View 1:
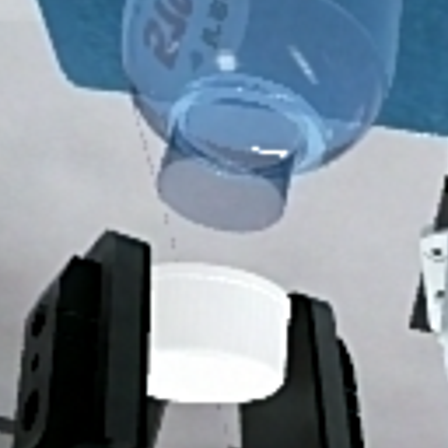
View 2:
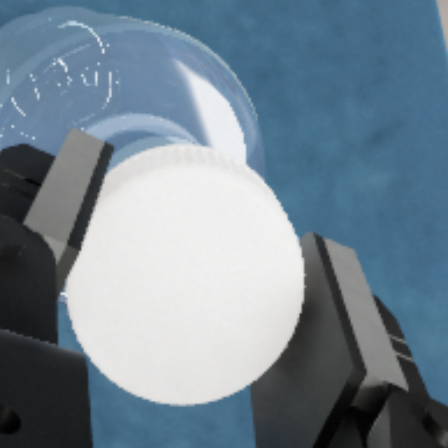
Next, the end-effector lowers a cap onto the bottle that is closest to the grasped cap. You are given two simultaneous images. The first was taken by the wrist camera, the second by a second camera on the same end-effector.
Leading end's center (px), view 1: (199, 299)
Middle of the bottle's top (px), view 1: (244, 141)
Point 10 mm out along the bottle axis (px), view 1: (233, 182)
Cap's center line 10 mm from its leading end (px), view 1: (195, 353)
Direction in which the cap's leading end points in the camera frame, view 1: [0.10, -0.91, 0.41]
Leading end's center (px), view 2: (181, 255)
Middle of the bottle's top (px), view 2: (135, 201)
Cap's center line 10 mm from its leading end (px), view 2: (185, 274)
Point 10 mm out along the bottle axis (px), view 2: (145, 214)
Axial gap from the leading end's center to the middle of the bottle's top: 35.4 mm
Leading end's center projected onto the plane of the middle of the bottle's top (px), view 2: (138, 199)
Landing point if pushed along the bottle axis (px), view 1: (242, 141)
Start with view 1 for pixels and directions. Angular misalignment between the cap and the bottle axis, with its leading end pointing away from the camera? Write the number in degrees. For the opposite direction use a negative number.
-2.8
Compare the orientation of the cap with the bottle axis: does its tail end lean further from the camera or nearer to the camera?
Further
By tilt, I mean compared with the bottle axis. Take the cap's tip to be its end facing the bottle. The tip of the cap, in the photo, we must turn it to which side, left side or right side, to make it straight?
right
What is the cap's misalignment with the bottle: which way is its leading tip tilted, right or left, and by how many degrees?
Left, 9.7 degrees
